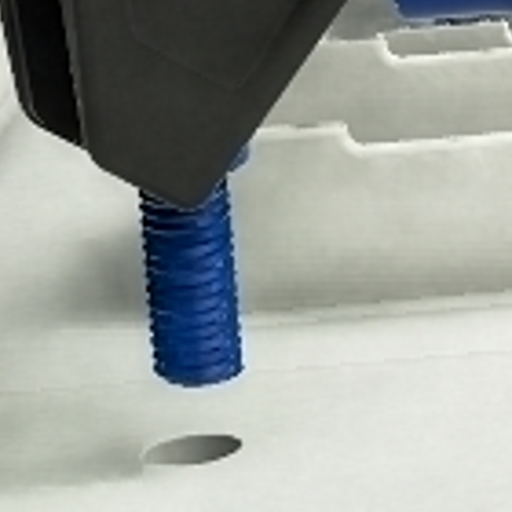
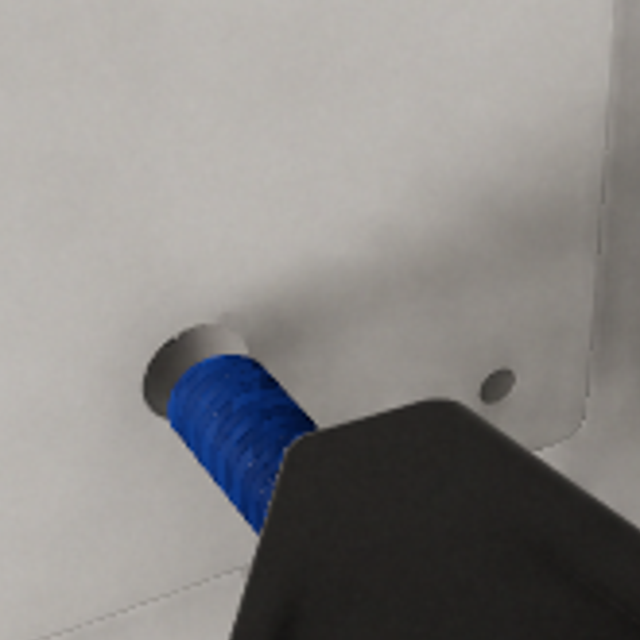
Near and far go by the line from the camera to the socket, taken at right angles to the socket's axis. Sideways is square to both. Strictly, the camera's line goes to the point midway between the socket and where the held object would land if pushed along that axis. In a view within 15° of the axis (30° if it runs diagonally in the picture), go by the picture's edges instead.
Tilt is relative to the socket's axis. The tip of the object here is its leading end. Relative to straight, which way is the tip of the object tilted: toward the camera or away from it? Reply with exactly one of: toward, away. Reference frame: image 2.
away
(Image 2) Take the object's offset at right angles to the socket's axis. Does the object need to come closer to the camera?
No.
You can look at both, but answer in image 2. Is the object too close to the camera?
Yes.
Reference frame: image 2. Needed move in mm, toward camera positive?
-5.3 mm
